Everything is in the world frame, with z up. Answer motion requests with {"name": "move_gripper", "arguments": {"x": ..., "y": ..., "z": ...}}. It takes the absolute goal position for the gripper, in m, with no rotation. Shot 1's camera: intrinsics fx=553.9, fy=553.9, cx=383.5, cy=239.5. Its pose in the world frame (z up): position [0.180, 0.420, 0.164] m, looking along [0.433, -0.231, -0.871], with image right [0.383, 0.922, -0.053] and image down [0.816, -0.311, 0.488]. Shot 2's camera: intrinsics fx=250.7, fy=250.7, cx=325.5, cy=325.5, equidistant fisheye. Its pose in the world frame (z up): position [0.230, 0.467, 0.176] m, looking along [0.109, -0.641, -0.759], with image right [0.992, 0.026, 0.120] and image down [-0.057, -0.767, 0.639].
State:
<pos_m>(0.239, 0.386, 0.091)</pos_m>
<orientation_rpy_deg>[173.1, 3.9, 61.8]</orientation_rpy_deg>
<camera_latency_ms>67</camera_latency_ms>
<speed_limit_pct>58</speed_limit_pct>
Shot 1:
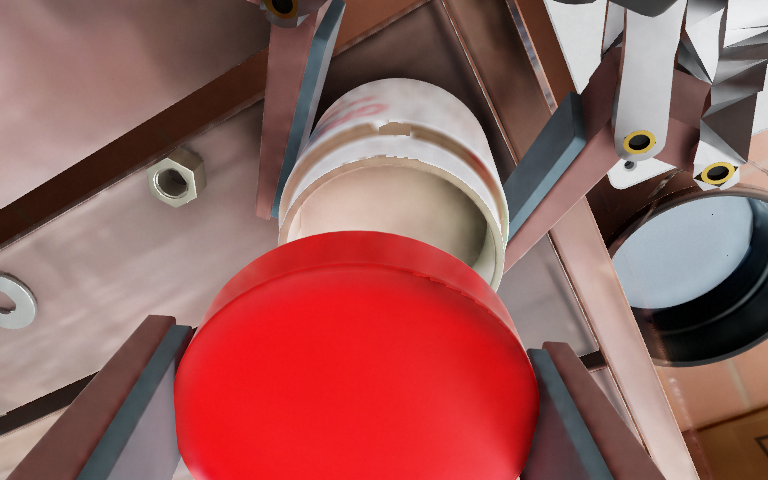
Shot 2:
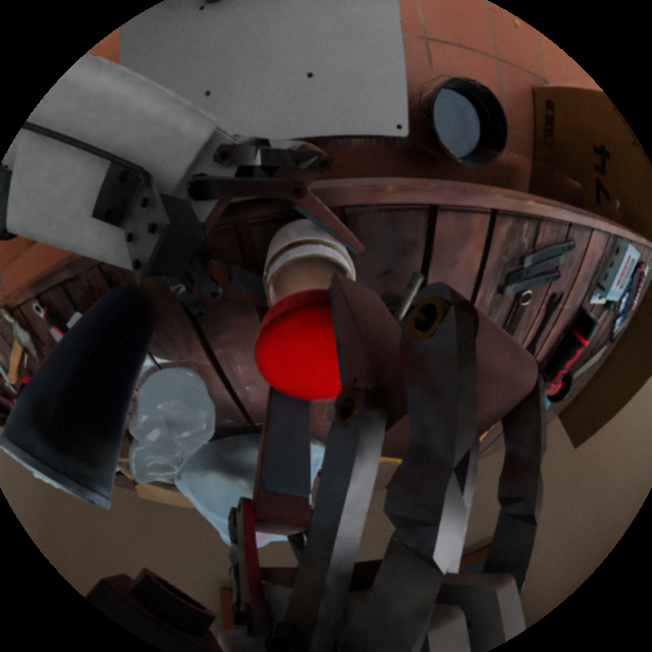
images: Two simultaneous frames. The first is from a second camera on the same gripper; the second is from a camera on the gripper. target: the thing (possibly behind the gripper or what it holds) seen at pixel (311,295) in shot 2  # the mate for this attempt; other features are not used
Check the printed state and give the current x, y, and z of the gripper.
(0.239, 0.386, 0.091)

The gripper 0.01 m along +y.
{"name": "move_gripper", "arguments": {"x": 0.239, "y": 0.396, "z": 0.091}}
